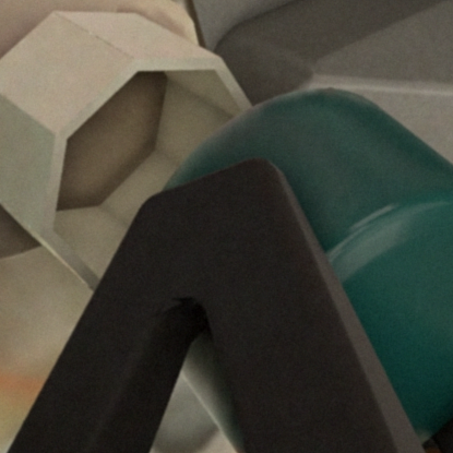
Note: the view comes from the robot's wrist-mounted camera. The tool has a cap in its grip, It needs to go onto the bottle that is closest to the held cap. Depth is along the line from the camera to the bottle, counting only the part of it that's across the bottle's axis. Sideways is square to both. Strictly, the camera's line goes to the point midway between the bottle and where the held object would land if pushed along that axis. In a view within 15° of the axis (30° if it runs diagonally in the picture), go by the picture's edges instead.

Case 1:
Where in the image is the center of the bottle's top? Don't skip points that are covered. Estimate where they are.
(158, 174)
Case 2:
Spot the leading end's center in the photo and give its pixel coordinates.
(279, 229)
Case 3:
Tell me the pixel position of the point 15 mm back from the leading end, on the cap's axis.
(356, 309)
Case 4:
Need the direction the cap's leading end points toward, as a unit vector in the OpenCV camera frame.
[-0.54, -0.44, 0.72]
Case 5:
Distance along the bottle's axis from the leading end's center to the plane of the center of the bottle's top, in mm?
12.1 mm
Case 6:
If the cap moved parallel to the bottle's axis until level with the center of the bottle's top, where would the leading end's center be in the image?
(216, 187)
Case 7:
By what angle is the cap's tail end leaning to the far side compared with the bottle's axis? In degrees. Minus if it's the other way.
-1
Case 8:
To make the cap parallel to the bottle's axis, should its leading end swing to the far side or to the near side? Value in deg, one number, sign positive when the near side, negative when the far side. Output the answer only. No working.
1
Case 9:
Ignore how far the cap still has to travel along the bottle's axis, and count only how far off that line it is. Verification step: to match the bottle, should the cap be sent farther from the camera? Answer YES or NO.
NO
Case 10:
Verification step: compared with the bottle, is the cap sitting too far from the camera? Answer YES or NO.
YES
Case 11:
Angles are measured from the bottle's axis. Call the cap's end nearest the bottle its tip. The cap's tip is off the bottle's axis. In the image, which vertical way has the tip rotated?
Up
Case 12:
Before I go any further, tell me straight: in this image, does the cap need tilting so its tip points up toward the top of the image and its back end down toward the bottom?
No
